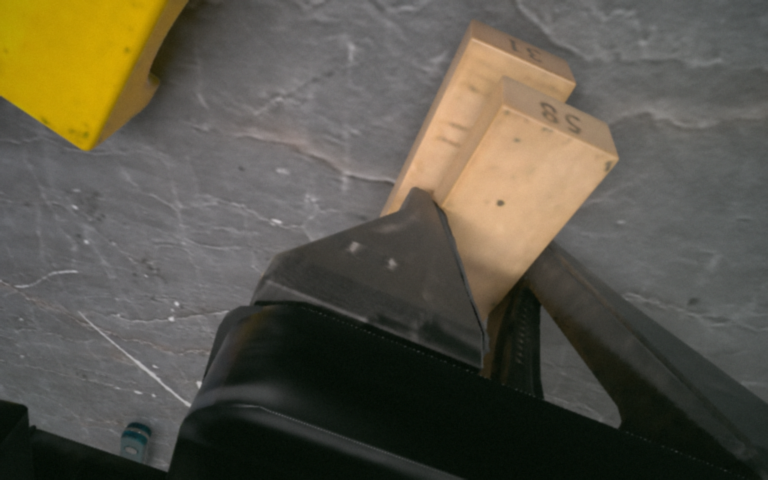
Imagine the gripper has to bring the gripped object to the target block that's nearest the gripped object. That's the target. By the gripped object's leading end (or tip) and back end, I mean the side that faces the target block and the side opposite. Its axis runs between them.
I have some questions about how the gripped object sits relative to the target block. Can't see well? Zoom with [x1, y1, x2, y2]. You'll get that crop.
[270, 0, 730, 460]
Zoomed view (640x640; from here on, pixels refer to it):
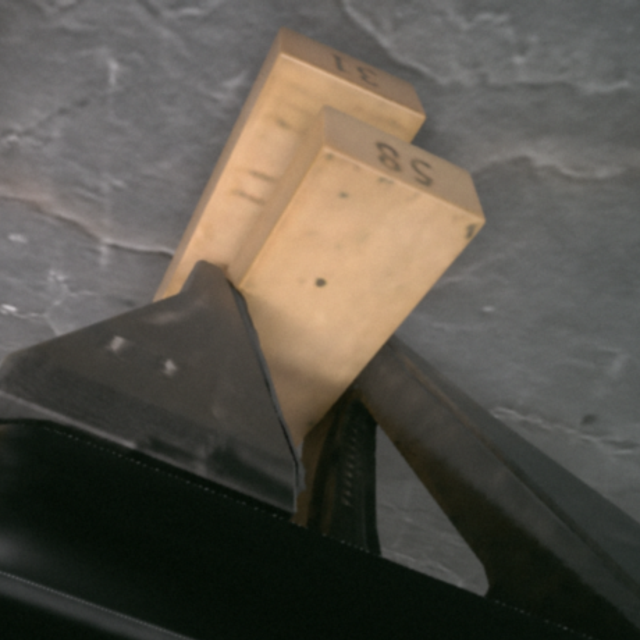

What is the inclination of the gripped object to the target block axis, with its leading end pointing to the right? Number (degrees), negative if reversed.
1

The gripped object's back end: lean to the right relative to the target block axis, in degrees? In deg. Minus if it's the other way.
-1

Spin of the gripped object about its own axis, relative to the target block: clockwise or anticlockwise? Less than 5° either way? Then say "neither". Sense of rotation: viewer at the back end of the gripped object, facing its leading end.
neither

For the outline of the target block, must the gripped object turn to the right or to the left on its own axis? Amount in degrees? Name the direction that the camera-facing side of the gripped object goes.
left, 1°

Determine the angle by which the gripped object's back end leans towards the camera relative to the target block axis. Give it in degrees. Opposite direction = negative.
-2

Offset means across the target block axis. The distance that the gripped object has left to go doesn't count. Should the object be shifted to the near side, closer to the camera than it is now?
Yes

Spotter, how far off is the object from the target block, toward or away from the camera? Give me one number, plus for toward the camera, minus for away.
-4.5 mm
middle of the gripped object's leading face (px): (276, 317)
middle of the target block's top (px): (248, 274)
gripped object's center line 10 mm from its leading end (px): (274, 353)
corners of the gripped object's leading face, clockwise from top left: (323, 101), (470, 170), (245, 460), (140, 419)
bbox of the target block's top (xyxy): [117, 47, 431, 429]
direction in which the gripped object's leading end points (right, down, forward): [0.16, -0.63, 0.76]
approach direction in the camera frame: [0.15, -0.61, 0.78]
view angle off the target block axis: 33°

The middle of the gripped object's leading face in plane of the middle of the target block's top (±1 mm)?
no
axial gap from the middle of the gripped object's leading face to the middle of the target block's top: 6.3 mm
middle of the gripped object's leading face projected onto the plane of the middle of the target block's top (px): (276, 296)
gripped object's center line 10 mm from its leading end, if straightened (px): (275, 352)
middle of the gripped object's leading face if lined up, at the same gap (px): (246, 294)
